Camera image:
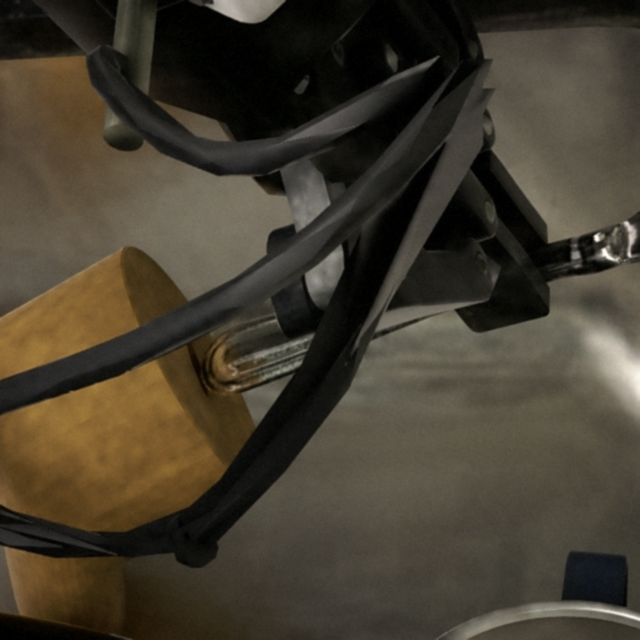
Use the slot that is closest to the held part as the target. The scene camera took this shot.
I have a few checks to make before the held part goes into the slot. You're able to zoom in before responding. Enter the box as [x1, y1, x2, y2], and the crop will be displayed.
[160, 240, 330, 410]
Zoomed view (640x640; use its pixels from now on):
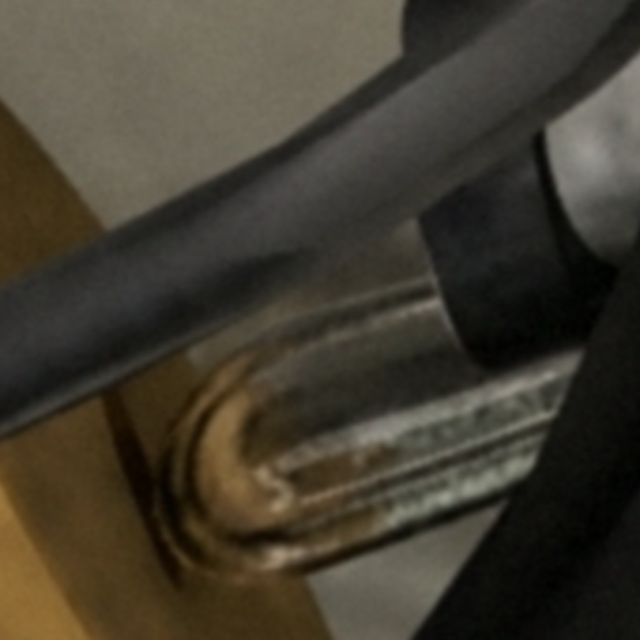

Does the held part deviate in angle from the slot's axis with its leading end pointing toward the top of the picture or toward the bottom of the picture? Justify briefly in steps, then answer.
Leading end at (160, 483)
20 mm back along its center line: (401, 409)
If it were straight, that would be at (403, 347)
The difference has a component of 53.3 px toward the bottom of the picture
At about 14.24 px/mm, that's 53.3 / 14.24 = 3.7 mm
Its rear end leans asin(3.7 / 20) = 11° that way, so its leading end points toward the top of the picture
Answer: up

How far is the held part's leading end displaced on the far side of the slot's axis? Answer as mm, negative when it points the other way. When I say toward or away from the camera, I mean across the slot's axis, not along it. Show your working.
Leading end at (160, 483), slot at (138, 472)
Gap along the axis ≈ 1.7 mm
Pushed straight in, it lands at (139, 494)
Its miss has a component of 9.2 px to the near side
Scale that way ≈ 2.99 px/mm
Offset = 9.2 / 2.99 = 3.1 mm
Answer: -3.1

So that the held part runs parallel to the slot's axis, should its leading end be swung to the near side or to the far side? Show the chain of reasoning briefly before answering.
If it were straight, the held part would be seen about 78° from end-on
It's seen about 61° from end-on
Its rear end leans 78 - 61 = 17° to the near side, so its leading end points to the far side
Answer: near side

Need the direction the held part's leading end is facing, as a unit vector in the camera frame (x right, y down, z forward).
[-0.87, 0.27, 0.42]

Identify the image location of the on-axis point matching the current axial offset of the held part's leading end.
(159, 461)
